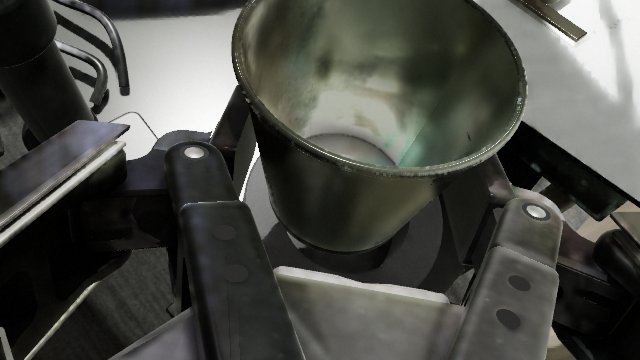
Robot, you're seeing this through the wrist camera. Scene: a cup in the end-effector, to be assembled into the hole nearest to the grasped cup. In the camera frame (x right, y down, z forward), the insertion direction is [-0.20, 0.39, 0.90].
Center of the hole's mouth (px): [346, 207]
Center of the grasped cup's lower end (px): [338, 193]
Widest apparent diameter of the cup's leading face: 139 px
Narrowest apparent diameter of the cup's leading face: 116 px
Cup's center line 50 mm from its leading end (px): [369, 90]
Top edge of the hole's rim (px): [345, 148]
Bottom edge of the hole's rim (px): [348, 273]
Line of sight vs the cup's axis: 33°
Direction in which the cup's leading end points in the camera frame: [-0.13, 0.55, 0.83]
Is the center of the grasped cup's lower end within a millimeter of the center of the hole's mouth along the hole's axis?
No
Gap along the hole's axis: 33.3 mm
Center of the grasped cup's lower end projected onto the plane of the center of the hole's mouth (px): [318, 224]
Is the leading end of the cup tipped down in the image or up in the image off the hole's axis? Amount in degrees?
Down, 10°
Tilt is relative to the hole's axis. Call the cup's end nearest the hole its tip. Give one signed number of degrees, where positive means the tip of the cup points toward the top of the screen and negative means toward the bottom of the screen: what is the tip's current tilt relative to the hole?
-10
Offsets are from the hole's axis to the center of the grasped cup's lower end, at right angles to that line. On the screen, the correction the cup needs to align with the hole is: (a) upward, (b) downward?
(a) upward
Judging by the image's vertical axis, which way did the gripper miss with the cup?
Down
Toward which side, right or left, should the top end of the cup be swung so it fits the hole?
right
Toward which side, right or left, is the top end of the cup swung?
left
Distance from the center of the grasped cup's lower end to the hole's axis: 14.3 mm
